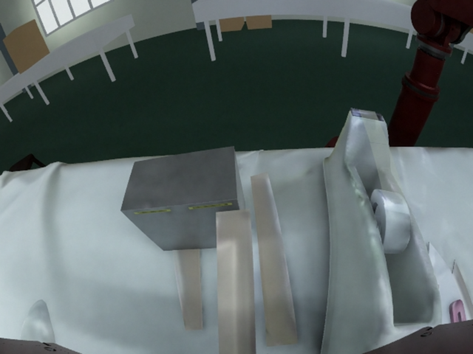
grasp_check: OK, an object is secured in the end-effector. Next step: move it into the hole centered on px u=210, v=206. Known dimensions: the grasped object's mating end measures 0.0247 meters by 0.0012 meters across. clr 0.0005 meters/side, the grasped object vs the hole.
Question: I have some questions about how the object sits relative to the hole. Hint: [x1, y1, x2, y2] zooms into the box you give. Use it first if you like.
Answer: [150, 160, 300, 310]
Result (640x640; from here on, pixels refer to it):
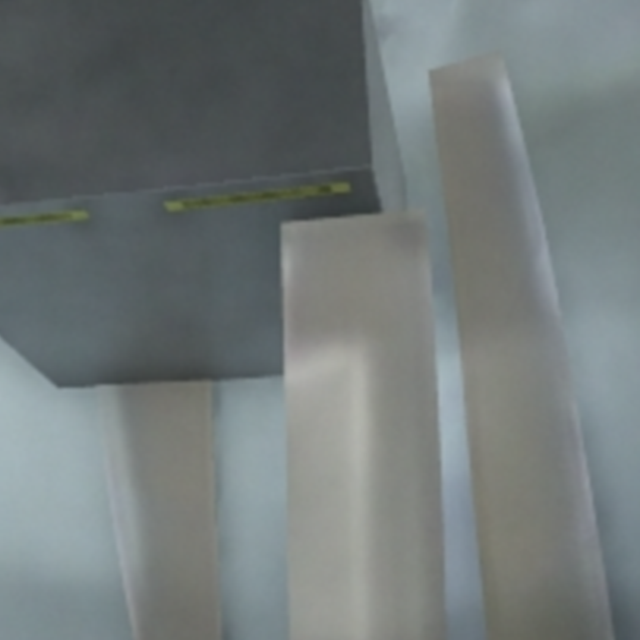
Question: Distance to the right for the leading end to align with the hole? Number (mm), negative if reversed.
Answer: -16
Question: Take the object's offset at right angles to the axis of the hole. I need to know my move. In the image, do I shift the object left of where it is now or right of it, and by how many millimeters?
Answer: Left of it, 16 mm
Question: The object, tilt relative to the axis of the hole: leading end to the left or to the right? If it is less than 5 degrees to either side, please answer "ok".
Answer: ok
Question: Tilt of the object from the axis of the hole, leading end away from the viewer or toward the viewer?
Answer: toward
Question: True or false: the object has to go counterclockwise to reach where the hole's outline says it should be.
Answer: True.
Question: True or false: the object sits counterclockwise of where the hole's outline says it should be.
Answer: False.
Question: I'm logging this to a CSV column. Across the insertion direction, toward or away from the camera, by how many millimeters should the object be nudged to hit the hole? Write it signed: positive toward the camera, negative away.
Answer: 4
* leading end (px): (353,214)
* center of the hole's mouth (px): (256,197)
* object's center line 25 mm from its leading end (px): (360,355)
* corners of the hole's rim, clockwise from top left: (180,201), (330,185), (332,192), (184,208)
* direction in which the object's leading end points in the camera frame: [-0.05, -0.84, 0.54]
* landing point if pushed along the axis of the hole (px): (353,208)
